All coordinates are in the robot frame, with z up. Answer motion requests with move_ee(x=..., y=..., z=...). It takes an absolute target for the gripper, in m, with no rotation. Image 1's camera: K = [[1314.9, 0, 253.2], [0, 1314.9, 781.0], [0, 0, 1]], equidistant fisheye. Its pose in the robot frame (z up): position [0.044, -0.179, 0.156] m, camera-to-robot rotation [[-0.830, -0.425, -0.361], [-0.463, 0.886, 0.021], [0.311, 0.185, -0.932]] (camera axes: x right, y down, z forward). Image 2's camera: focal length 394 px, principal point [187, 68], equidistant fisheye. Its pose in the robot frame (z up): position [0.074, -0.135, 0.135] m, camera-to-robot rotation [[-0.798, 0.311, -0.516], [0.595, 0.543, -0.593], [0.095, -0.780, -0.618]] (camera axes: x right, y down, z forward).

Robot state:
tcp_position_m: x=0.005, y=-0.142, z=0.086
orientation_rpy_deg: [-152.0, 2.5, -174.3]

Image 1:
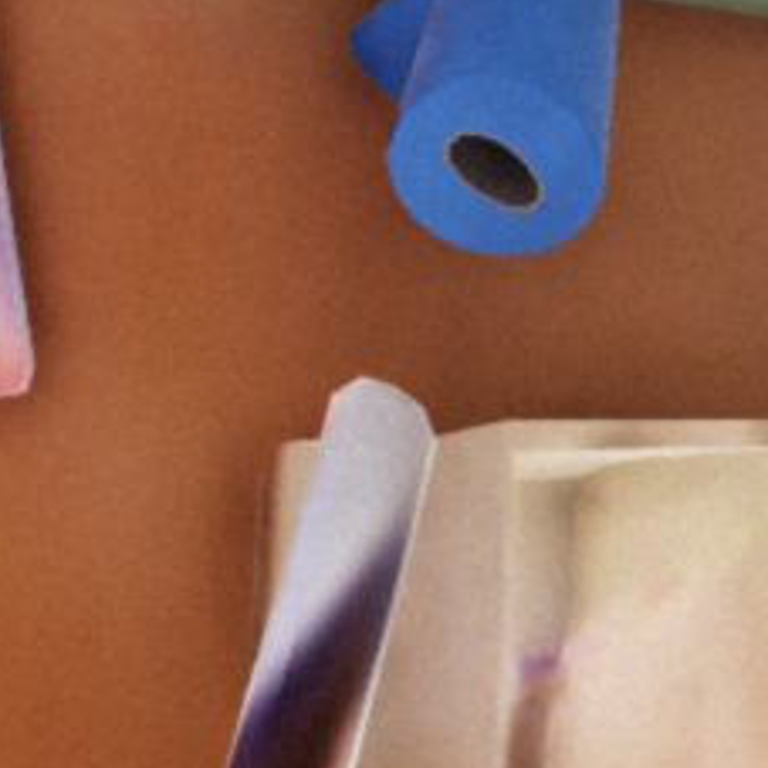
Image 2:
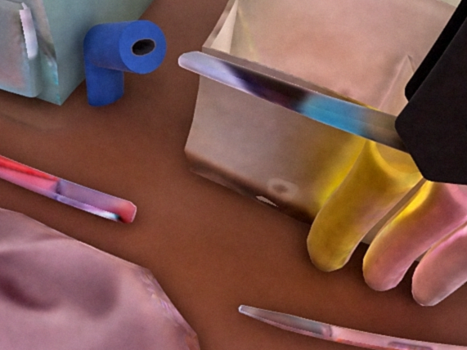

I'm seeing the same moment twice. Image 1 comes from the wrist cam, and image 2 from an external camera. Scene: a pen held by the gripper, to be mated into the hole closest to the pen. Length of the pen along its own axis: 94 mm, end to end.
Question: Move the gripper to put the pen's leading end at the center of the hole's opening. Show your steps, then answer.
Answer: Now at x=0.005, y=-0.142, z=0.086
Move by x=-0.004, y=-0.029, z=-0.016
x: 0.005 - 0.004 = 0.001
y: -0.142 - 0.029 = -0.171
z: 0.086 - 0.016 = 0.070
Final answer: move_ee(x=0.001, y=-0.171, z=0.070)
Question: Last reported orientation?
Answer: [-152.0, 2.5, -174.3]
